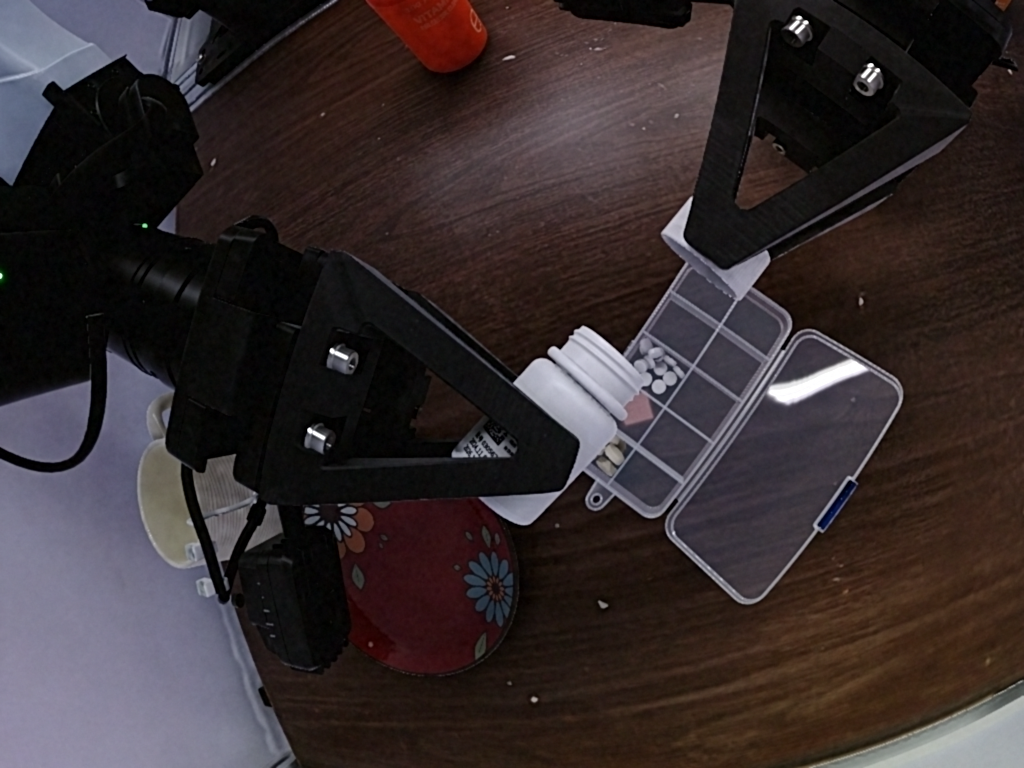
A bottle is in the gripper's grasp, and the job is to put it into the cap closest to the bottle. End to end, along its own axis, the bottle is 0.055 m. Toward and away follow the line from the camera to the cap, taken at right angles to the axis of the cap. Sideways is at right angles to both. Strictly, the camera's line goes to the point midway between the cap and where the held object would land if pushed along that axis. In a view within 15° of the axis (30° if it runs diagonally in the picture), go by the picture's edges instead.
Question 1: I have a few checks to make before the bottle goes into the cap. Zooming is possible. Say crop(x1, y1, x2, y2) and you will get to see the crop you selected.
crop(490, 150, 790, 450)
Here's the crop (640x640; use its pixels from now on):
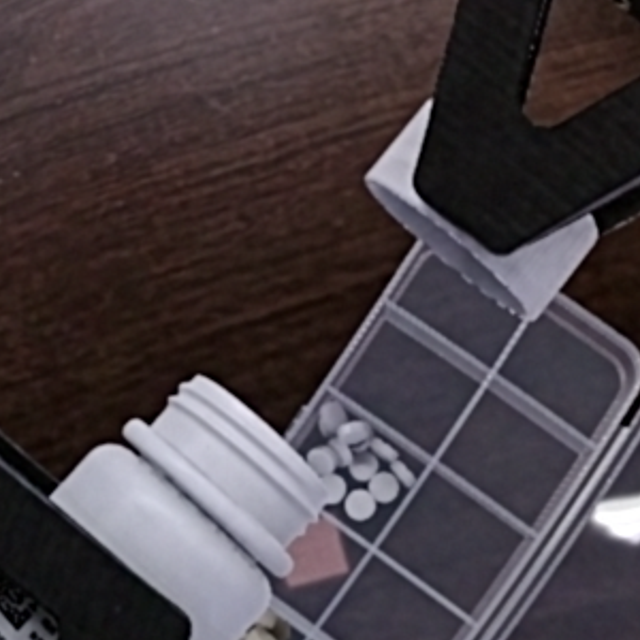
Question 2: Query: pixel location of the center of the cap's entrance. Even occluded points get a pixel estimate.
(448, 249)
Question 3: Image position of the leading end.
(264, 436)
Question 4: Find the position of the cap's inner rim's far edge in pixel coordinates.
(441, 257)
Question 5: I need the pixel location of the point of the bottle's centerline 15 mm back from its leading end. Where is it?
(191, 516)
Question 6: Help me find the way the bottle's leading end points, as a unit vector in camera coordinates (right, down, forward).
[0.67, -0.74, -0.08]
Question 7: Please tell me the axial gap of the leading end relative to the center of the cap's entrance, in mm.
36
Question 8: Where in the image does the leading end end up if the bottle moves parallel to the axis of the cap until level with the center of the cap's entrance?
(430, 235)
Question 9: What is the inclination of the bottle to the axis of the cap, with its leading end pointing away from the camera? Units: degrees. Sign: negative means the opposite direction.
13
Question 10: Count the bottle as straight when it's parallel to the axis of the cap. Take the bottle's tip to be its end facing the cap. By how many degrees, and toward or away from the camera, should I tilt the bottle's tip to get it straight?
13 degrees, toward the camera.
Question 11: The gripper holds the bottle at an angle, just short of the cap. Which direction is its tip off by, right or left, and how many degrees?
Right, 2 degrees
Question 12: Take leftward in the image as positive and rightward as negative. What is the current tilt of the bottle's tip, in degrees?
-2°
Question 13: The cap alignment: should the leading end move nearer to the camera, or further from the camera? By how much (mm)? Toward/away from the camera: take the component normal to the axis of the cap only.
Hard to tell from this view: somewhere between 5 mm nearer and 6 mm further. I'd look again from closer, or from another side.
